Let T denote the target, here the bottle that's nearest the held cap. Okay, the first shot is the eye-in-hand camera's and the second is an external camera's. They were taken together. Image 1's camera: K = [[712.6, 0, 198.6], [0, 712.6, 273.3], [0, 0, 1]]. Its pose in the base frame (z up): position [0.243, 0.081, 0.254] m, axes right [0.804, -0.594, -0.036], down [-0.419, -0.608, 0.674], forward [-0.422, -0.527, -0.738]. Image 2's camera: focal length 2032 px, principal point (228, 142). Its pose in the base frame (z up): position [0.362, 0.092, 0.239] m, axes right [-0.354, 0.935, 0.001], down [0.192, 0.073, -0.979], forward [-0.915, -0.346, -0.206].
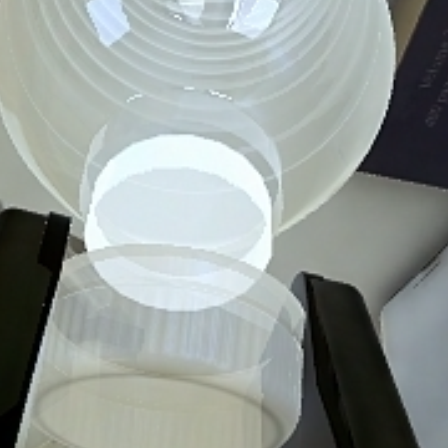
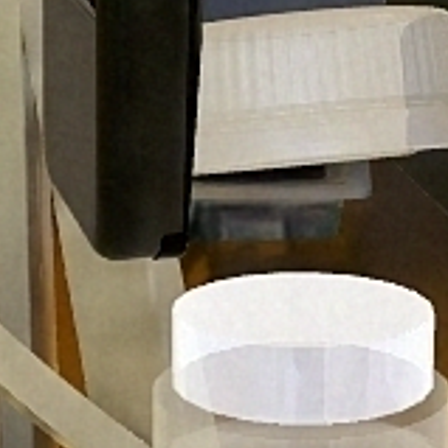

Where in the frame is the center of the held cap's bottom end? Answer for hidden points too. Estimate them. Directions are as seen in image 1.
(170, 321)
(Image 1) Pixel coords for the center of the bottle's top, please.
(178, 245)
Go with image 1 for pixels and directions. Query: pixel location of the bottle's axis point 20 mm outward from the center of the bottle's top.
(166, 381)
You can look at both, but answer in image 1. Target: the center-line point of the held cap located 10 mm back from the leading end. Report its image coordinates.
(159, 413)
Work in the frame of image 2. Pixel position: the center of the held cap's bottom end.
(306, 162)
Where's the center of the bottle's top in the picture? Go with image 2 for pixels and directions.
(302, 306)
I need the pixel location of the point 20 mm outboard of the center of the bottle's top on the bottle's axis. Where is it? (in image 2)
(304, 72)
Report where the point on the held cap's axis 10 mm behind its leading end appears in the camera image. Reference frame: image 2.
(295, 42)
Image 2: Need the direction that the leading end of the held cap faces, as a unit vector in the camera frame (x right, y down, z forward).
[0.09, 1.00, -0.03]
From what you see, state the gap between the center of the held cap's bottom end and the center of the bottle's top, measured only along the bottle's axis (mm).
12.4 mm
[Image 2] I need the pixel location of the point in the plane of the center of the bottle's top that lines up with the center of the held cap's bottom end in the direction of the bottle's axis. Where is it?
(305, 307)
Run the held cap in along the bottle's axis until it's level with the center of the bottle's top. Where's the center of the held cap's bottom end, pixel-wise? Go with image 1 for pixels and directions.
(177, 244)
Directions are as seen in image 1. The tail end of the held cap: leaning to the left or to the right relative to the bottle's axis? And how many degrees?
left, 1°
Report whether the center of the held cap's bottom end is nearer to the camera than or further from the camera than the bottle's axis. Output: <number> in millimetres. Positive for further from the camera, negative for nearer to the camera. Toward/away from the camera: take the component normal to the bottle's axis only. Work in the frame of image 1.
-0.3
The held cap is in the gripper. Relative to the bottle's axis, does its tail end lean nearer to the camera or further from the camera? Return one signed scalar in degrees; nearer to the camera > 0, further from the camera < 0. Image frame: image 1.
-15
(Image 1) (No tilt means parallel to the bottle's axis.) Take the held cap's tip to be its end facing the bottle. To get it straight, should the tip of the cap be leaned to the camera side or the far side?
Lean it 15° to the far side.
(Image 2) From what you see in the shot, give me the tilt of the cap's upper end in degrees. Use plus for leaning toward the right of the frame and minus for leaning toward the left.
-6°
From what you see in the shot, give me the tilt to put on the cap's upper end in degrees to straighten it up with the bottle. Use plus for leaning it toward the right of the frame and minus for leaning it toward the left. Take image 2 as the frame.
6°
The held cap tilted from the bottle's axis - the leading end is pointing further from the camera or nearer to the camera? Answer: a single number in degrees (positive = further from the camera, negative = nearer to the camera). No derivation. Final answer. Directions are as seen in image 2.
-13
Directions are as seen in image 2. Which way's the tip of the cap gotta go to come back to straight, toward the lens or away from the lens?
Away
